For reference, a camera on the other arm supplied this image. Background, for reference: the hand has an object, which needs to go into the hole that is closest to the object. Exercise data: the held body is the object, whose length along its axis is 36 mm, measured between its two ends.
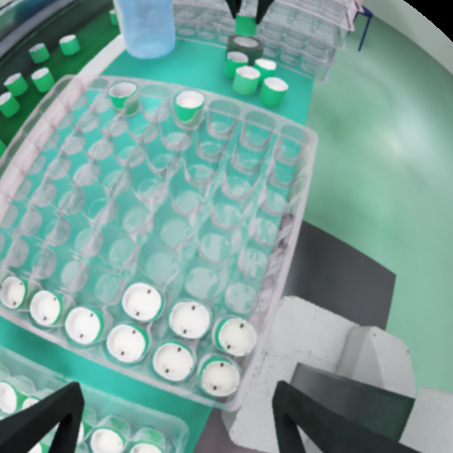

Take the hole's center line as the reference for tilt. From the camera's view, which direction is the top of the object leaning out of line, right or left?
Left
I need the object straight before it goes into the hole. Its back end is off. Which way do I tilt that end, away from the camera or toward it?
Toward the camera.
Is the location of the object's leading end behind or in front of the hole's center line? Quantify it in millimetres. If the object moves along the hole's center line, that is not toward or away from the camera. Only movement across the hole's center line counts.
Can't tell exactly from this view: probably between 1.0 mm behind and 17.0 mm behind. A closer look or another angle would help.
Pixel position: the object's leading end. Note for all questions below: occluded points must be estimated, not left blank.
[245, 35]
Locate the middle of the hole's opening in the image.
[245, 41]
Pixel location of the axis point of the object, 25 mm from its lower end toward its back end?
[246, 21]
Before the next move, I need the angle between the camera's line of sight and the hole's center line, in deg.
63°
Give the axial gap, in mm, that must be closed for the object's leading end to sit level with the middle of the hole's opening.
7.7 mm
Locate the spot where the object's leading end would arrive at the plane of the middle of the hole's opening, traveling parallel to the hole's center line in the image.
[244, 39]
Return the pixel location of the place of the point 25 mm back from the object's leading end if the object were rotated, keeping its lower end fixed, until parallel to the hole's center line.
[248, 22]
